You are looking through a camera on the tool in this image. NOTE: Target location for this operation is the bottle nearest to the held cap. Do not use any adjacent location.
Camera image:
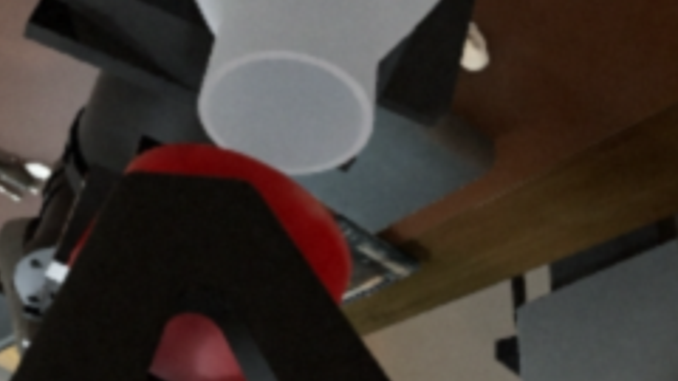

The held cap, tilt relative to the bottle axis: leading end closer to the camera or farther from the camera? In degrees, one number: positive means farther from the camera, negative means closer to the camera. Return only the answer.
1

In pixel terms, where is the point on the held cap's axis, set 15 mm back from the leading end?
(182, 328)

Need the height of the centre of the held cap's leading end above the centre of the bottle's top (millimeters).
20.3 mm

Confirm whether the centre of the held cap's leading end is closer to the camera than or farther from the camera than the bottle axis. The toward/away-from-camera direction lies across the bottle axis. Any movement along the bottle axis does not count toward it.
farther

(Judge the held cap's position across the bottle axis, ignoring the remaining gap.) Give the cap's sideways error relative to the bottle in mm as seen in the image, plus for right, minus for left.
-3.7 mm

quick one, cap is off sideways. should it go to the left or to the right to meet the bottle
to the right

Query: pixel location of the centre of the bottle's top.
(283, 117)

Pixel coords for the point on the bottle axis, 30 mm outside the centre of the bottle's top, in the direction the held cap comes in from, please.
(249, 299)

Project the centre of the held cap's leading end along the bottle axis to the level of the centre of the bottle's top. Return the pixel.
(257, 118)

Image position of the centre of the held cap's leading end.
(231, 233)

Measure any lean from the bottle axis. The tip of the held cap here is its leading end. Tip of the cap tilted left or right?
Right

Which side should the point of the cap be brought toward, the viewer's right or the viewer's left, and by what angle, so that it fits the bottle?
The viewer's left, 12°

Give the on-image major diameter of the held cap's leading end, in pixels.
249 px

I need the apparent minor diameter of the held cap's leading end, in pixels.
141 px

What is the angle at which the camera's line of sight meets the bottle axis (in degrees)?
46°
